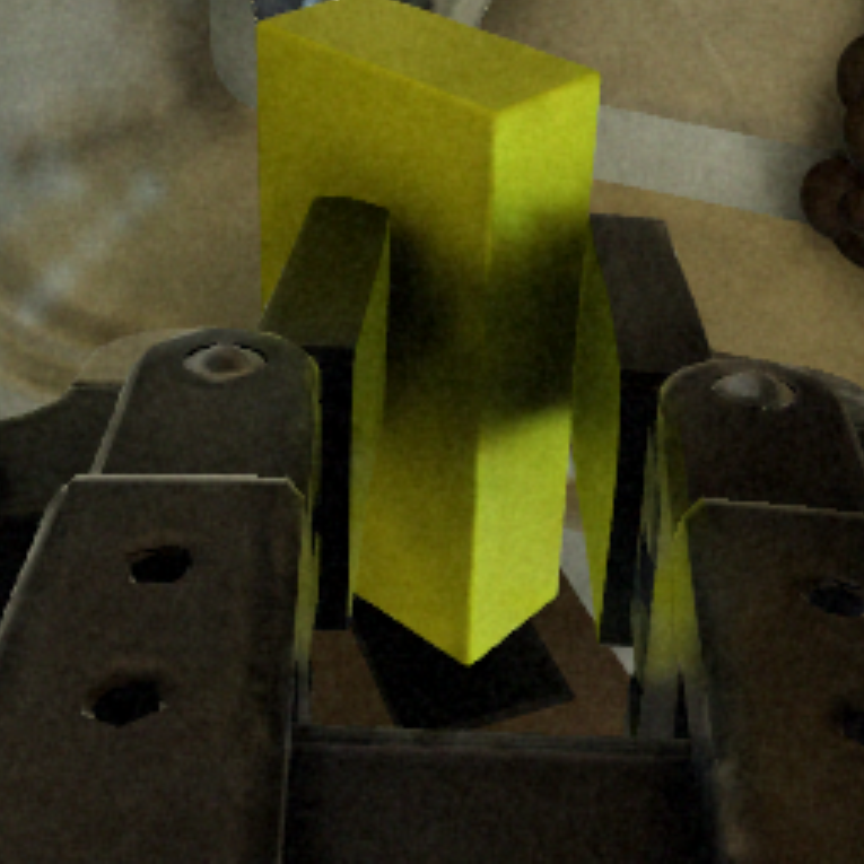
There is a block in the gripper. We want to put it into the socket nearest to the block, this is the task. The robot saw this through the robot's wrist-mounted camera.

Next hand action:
Twist the block 28° clockwise, as seen from its rear end. Move the block 3.1 mm right and 14.5 mm to the far side. Then slide it straight in.
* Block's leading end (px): (409, 566)
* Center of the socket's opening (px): (435, 613)
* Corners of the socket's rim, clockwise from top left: (320, 543), (459, 511), (564, 691), (407, 737)
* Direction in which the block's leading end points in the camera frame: [-0.06, 0.90, 0.44]
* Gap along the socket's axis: 20.1 mm
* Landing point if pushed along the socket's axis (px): (405, 706)
